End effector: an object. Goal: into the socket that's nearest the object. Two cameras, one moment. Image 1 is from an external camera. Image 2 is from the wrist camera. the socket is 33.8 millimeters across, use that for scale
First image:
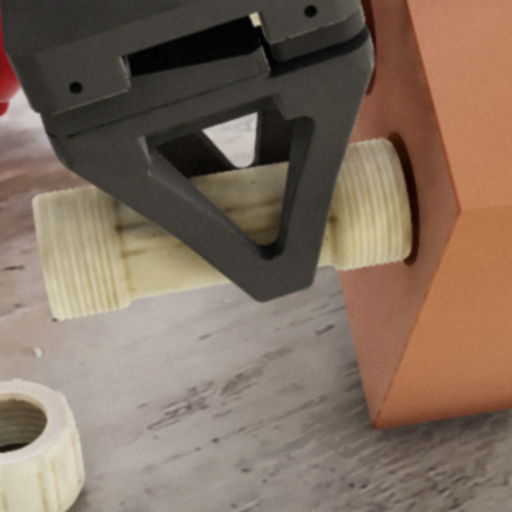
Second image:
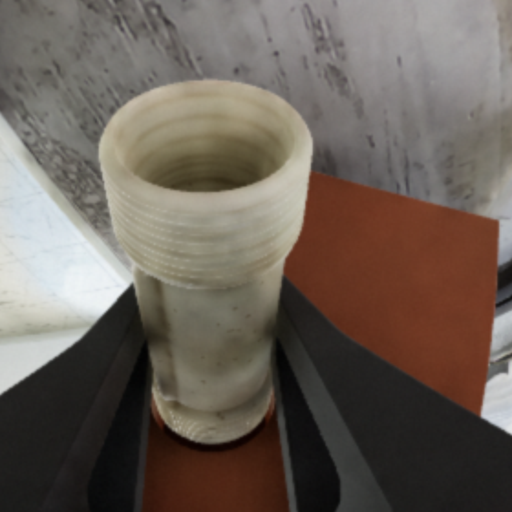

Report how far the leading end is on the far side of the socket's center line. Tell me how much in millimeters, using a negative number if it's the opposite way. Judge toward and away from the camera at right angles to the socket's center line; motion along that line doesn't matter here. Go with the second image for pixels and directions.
-0.1
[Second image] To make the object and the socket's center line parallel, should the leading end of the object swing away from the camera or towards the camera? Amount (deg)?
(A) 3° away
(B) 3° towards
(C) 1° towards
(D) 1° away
A
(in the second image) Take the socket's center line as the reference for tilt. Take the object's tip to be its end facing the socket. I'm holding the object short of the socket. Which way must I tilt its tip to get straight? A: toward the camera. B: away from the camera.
B
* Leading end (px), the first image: (397, 198)
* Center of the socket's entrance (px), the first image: (401, 198)
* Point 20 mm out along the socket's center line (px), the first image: (322, 208)
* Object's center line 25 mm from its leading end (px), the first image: (298, 215)
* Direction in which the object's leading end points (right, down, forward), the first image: [0.97, -0.17, 0.15]
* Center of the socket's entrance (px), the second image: (212, 394)
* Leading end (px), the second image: (212, 393)
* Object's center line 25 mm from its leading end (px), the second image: (211, 350)
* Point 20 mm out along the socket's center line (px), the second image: (210, 366)
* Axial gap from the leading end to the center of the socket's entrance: 1.0 mm
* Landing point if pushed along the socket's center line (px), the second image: (213, 395)
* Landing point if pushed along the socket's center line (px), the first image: (401, 198)
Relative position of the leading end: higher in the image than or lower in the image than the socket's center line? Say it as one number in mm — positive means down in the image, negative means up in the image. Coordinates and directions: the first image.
-0.2
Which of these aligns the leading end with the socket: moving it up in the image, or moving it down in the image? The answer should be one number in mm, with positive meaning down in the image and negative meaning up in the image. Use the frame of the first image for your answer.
0.2
